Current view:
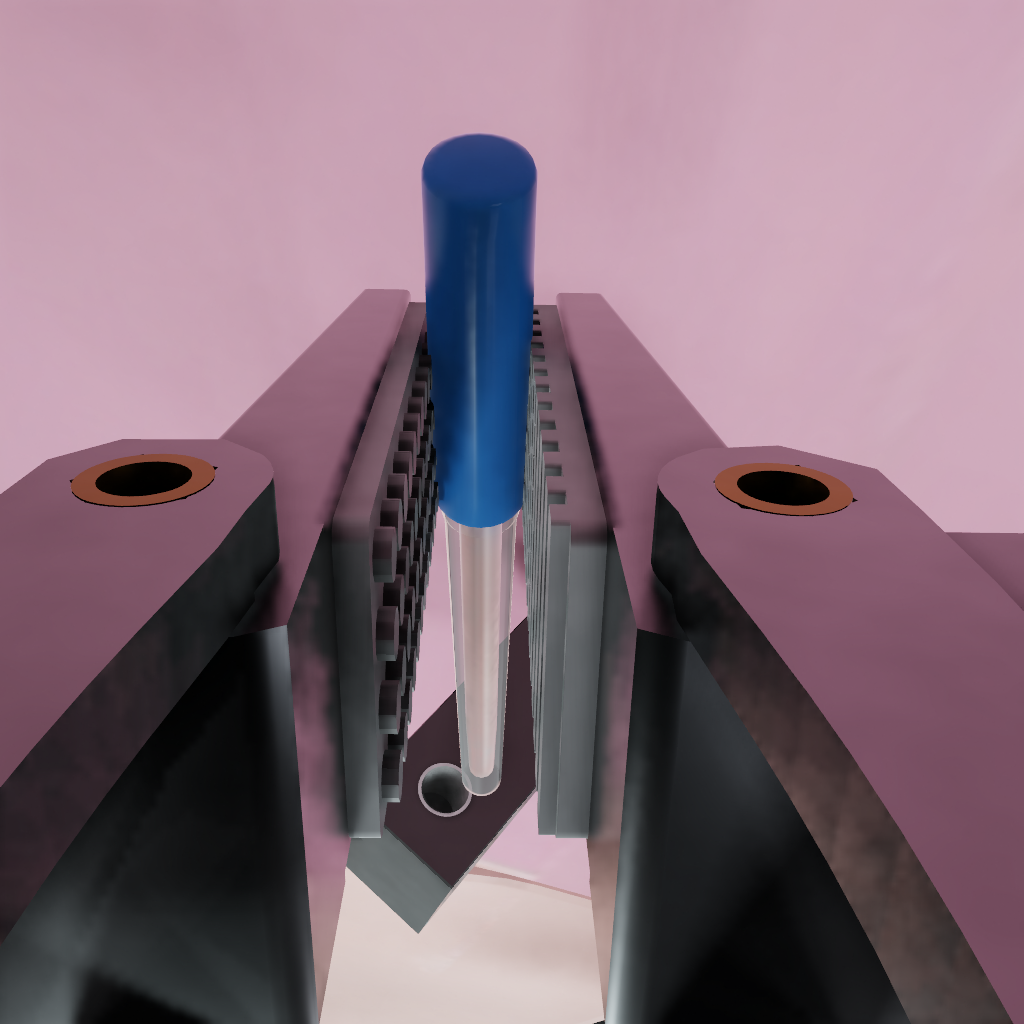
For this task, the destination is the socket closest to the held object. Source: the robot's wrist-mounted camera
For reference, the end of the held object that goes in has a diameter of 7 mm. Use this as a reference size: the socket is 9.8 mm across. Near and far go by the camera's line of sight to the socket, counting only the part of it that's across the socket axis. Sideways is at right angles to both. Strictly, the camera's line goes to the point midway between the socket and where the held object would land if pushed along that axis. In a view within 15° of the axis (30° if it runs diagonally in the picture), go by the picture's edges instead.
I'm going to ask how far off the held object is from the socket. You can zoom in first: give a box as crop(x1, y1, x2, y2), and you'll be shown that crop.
crop(320, 690, 620, 990)
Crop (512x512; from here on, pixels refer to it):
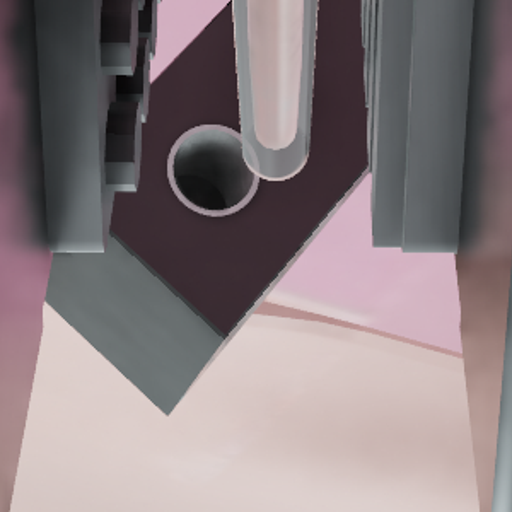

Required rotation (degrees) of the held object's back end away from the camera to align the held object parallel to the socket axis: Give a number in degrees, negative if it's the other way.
6

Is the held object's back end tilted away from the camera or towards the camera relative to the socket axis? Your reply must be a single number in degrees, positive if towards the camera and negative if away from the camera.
6

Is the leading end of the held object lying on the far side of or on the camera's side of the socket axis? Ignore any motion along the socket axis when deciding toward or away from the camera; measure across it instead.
camera's side

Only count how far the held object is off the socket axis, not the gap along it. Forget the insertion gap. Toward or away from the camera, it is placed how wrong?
Too much toward the camera

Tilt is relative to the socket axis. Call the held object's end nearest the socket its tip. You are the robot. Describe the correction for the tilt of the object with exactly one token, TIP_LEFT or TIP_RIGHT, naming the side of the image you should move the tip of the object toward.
TIP_LEFT

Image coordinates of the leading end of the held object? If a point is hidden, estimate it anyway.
(275, 151)

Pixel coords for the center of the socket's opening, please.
(213, 169)

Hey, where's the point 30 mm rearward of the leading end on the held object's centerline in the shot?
(275, 25)

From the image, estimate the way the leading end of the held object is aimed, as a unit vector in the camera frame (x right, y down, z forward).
[-0.02, 0.58, 0.81]

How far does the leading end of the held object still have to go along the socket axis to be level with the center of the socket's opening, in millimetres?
32.1 mm

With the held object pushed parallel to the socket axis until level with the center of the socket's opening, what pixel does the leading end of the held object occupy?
(213, 251)

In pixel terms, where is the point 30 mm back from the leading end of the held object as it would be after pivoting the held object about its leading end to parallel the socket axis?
(352, 29)

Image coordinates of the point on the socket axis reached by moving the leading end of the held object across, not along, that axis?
(274, 61)
